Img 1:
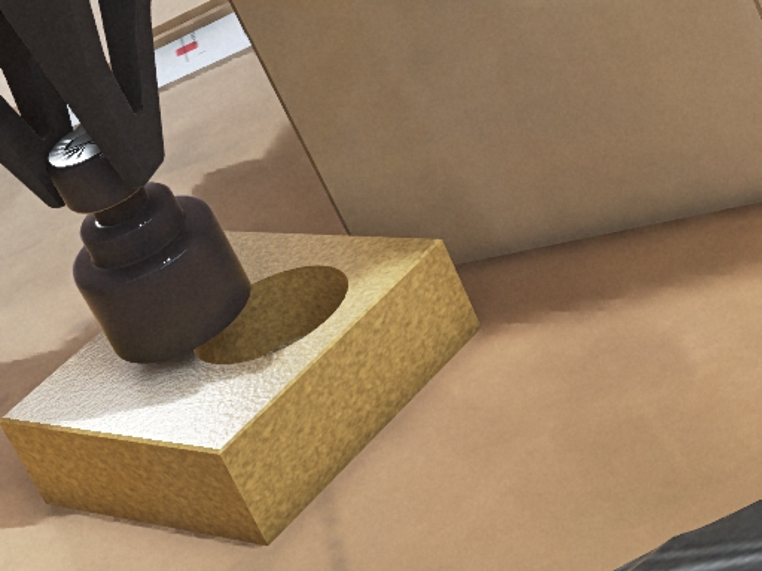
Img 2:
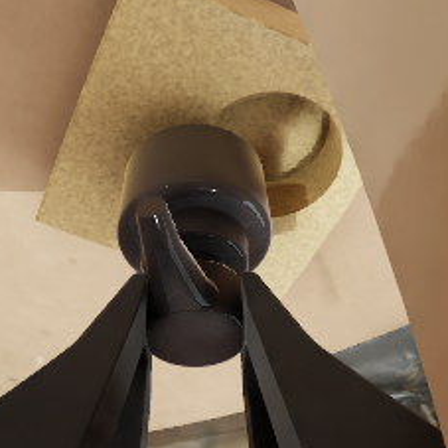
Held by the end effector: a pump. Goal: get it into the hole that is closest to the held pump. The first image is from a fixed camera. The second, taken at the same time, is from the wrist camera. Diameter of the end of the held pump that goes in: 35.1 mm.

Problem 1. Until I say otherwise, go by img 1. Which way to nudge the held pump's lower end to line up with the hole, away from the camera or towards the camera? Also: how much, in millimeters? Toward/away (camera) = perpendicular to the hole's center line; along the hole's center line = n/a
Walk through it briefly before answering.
Img 1: leading end at (181, 314), hole at (270, 313)
Img 2: leading end at (194, 182), hole at (269, 159)
Let g be the gap along the axis, d the offset away from img 1's camera, and s the offset to the right in img 1
s ≈ -18.2 mm
In img 1 it looks 9.0 mm out along the axis: 0.91 g + 0.42 d + 0.01 s = 9.0
In img 2 it looks 2.2 mm out along the axis: 0.54 g - 0.79 d - 0.28 s = 2.2
Solving: g = 6.4 mm, d = 8.0 mm
Answer: Towards, 8.0 mm
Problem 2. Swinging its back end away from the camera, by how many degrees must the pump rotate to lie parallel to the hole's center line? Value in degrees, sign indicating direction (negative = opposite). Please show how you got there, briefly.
If it were straight, the pump would be seen about 66° from end-on
It's seen about 62° from end-on
Its back end leans 66 - 62 = 4° towards the camera, so its leading end points away from the camera
Answer: 4
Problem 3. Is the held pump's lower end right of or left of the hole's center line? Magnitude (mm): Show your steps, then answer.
Leading end at (181, 314), hole at (270, 313)
Gap along the axis ≈ 6.4 mm
Pushed straight in, it lands at (193, 336)
Its miss has a component of 78.9 px left
Scale that way ≈ 4.34 px/mm
Offset = 78.9 / 4.34 = 18.2 mm
Answer: Left, 18.2 mm
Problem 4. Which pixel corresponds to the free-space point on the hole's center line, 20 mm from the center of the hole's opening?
(234, 241)
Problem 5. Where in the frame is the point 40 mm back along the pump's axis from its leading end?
(104, 175)
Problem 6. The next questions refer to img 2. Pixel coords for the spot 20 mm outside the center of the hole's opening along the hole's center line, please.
(278, 204)
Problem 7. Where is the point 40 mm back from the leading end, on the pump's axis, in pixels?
(194, 304)
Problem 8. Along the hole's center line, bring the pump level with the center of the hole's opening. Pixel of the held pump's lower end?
(194, 168)
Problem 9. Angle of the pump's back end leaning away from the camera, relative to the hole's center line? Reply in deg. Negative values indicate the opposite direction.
4
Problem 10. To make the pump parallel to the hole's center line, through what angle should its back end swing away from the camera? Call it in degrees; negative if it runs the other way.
-4
